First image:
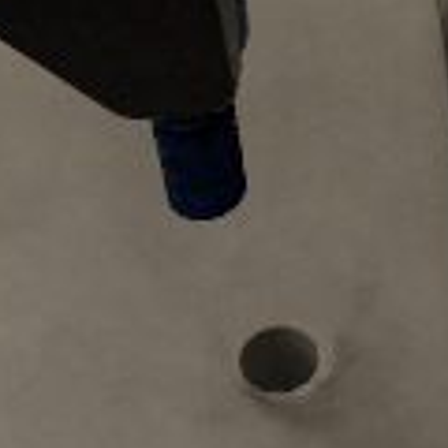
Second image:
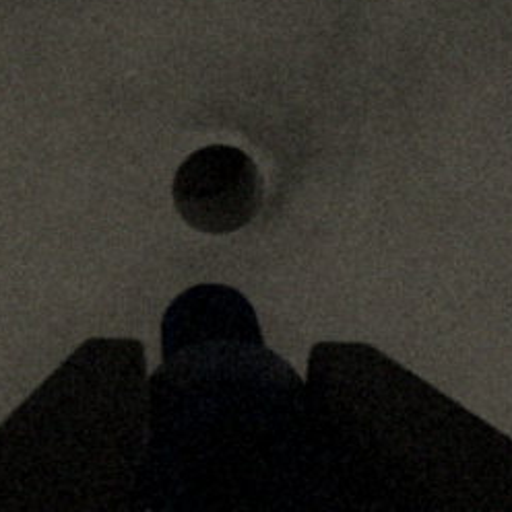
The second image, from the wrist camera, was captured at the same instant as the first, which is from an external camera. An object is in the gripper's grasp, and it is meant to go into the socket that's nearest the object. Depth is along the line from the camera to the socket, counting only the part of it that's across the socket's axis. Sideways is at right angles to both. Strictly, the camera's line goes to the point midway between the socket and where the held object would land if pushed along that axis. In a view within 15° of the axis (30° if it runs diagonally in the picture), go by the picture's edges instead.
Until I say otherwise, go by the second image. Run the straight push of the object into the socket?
Not yet. Swing the object's back end 3° right, pivoting on its leading end. Move the object 5.3 mm right and 3.5 mm to the near side. Then guide it straight in.
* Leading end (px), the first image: x=207, y=193
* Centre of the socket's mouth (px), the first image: x=279, y=358
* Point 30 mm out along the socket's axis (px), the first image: x=248, y=192
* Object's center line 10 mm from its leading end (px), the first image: x=194, y=122
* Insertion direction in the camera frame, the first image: [0.27, 0.57, 0.78]
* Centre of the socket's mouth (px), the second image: x=218, y=189
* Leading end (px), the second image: x=209, y=327
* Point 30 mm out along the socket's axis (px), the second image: x=261, y=284
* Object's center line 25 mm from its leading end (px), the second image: x=227, y=448
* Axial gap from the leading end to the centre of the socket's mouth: 25.6 mm
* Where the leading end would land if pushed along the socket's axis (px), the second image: x=181, y=240
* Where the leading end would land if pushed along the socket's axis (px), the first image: x=238, y=331
